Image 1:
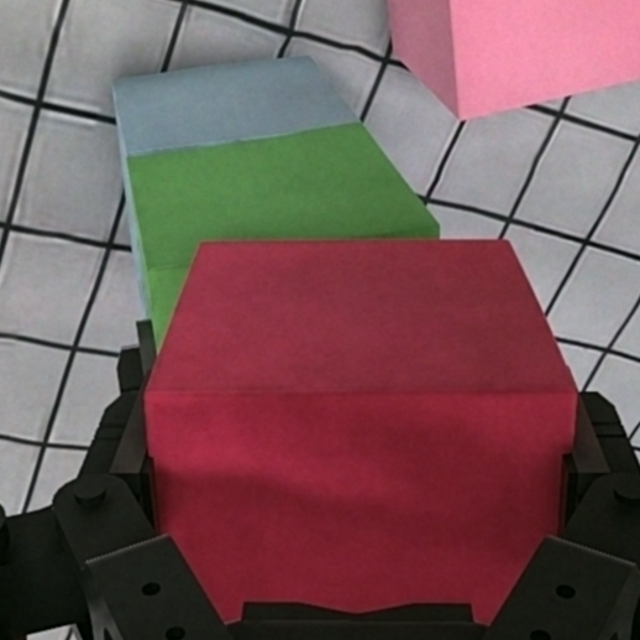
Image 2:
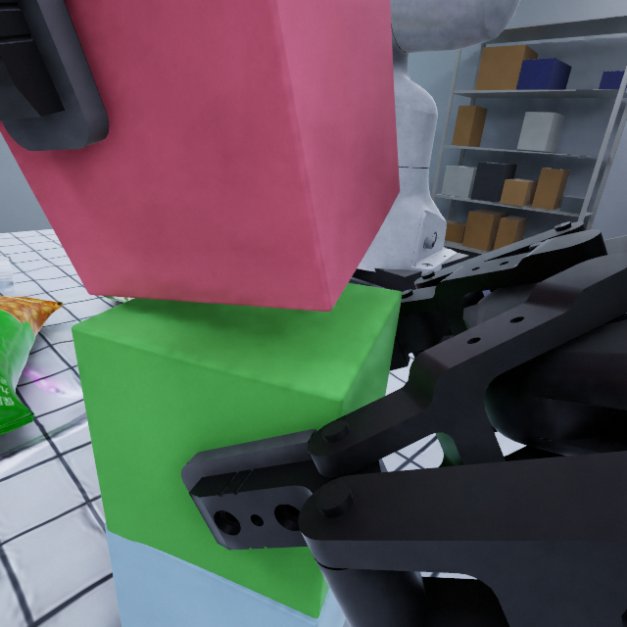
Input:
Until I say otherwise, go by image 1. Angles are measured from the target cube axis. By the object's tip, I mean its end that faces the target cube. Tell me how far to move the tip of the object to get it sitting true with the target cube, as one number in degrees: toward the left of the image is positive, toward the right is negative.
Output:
12°

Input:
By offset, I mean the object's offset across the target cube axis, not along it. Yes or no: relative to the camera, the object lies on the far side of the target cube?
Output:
No

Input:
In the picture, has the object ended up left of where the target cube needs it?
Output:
No

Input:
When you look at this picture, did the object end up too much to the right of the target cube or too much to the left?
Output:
right

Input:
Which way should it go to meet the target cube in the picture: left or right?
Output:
Left

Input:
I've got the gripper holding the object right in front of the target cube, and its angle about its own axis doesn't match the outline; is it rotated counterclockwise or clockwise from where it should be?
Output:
It's rotated 2° clockwise from where it should be.

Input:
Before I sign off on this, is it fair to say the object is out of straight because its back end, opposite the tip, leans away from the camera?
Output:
No
